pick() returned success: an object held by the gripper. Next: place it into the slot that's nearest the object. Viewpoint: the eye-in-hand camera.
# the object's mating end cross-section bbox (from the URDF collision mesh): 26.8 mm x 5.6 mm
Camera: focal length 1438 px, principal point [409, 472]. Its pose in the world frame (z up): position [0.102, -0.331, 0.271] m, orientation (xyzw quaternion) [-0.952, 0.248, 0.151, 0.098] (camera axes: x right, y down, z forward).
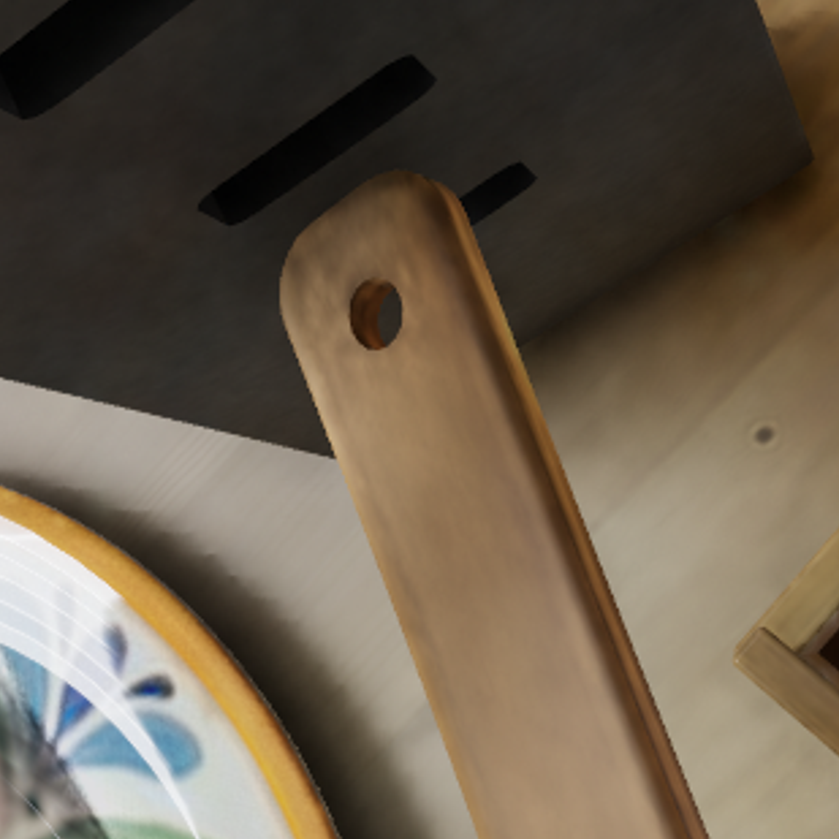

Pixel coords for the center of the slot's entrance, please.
[316, 144]

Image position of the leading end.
[348, 209]

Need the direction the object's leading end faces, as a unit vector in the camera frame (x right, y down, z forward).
[-0.33, -0.89, 0.31]

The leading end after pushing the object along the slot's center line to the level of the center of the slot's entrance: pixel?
[316, 148]

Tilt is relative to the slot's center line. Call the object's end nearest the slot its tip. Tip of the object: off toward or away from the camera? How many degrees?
Away, 3°

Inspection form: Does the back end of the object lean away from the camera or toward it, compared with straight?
The back end leans 3° toward the camera.

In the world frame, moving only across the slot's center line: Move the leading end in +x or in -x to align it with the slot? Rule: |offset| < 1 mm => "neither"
neither

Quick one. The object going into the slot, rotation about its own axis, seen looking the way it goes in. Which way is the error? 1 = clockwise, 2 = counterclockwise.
2

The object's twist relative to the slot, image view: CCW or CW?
CCW

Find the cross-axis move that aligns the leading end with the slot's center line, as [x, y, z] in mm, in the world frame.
[0.4, 0.0, 0.7]

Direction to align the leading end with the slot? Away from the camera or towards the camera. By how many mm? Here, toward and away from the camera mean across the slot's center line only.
Towards, 1 mm

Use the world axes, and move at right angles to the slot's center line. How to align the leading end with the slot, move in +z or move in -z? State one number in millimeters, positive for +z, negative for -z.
1

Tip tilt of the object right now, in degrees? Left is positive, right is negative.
-6°

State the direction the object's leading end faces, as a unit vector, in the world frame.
[0.10, 0.99, -0.08]
